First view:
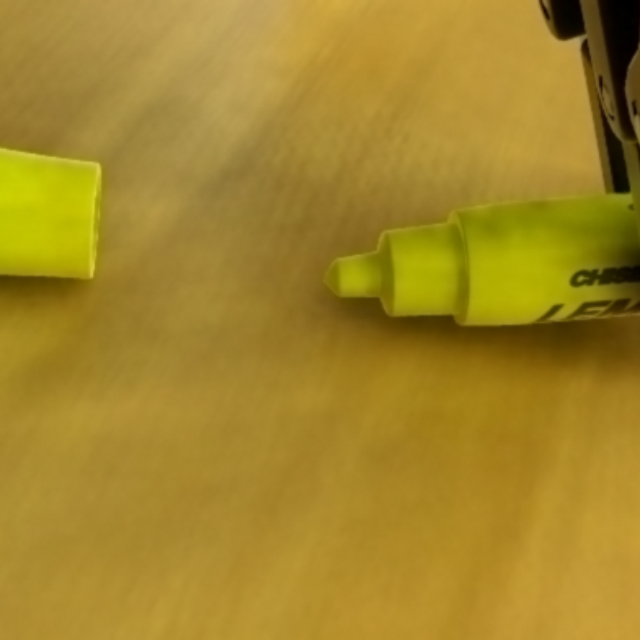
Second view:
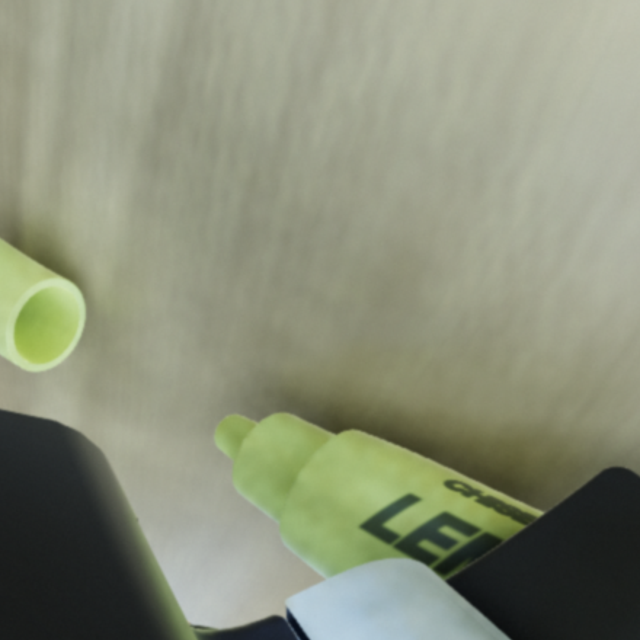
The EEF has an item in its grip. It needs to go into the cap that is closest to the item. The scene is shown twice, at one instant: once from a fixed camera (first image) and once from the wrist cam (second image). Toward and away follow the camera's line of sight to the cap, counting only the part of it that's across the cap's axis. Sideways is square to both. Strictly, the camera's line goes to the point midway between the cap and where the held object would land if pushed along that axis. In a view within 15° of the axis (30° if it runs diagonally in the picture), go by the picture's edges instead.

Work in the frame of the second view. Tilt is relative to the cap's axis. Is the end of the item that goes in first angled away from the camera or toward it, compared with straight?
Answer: away
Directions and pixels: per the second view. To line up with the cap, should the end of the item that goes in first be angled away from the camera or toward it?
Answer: toward
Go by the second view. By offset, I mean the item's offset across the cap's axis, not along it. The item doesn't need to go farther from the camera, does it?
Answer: No, it doesn't.
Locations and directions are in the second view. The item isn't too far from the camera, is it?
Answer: Yes, it is.
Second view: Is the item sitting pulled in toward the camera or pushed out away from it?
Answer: Pushed out away from the camera, 5 mm.
